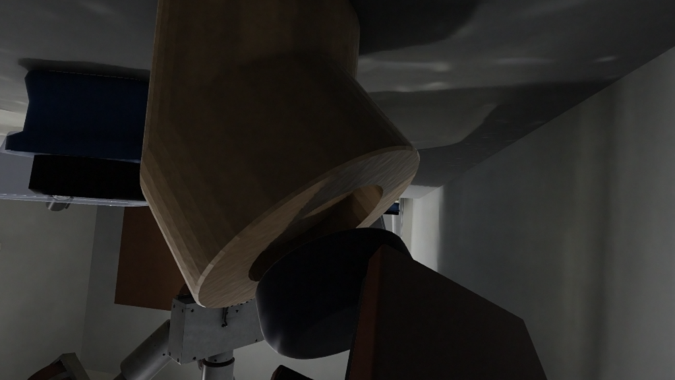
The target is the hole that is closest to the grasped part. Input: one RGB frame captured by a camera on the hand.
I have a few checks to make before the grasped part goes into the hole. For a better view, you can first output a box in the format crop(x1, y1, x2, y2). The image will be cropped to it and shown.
crop(160, 60, 480, 380)
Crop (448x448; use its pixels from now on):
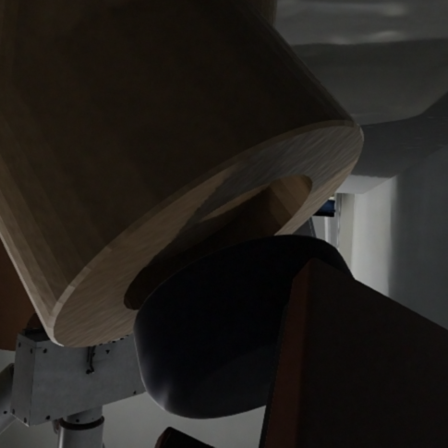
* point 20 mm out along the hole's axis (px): (296, 354)
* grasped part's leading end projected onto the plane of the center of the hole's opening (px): (211, 254)
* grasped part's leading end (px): (242, 301)

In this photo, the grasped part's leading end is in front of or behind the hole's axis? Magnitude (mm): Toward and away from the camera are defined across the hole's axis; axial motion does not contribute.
0.4 mm behind
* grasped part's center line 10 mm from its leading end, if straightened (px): (279, 358)
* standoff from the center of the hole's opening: 8.9 mm

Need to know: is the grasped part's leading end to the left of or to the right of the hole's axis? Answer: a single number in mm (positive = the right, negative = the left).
-2.4

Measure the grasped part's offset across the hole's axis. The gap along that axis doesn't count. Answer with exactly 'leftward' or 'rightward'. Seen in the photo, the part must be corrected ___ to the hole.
rightward
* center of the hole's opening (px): (223, 245)

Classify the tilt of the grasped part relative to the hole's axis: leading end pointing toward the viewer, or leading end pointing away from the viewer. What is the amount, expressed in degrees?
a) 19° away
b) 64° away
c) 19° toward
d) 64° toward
a
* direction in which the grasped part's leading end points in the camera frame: [-0.33, -0.71, 0.63]
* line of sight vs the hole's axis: 76°
